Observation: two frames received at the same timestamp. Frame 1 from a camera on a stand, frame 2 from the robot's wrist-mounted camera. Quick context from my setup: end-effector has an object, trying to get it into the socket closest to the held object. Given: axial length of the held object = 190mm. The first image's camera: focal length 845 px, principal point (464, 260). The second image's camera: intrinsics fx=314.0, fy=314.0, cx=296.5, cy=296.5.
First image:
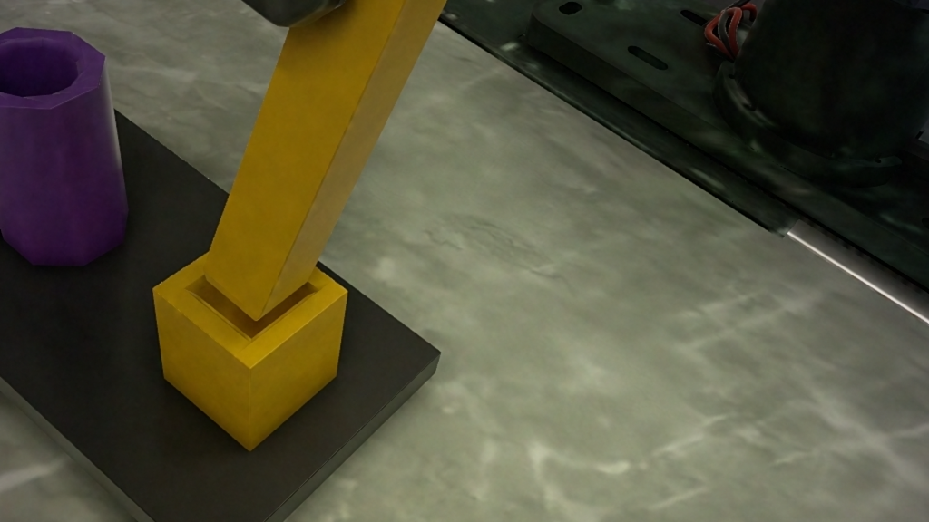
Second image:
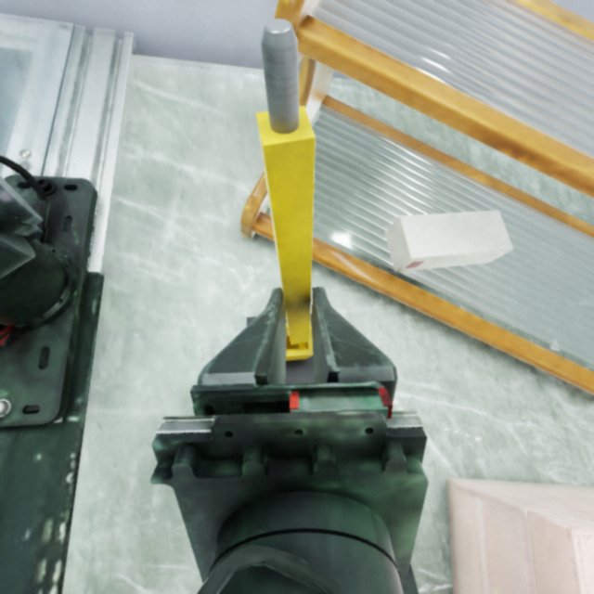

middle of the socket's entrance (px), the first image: (252, 289)
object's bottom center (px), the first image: (252, 285)
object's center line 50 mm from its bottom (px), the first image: (340, 79)
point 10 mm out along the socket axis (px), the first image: (253, 255)
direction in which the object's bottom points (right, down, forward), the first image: [-0.43, 0.63, 0.65]
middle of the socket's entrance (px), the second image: (295, 338)
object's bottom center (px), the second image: (298, 335)
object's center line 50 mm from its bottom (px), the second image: (296, 307)
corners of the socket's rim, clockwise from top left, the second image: (283, 328), (305, 327), (307, 349), (285, 350)
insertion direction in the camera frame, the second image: [-0.17, 0.30, 0.94]
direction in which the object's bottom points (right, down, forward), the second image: [0.03, 0.45, 0.89]
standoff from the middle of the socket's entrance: 0.004 m
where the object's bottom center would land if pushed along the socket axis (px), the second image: (297, 336)
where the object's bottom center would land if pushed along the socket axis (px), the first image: (252, 298)
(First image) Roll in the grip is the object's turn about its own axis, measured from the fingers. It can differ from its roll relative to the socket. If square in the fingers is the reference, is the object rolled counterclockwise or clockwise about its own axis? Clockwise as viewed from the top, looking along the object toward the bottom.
counterclockwise
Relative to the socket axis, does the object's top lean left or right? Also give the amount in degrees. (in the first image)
right, 15 deg
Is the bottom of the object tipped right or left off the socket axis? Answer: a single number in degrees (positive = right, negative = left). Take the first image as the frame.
-15
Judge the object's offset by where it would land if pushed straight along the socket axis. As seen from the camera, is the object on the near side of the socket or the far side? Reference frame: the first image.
near
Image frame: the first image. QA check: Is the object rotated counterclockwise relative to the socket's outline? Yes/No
Yes
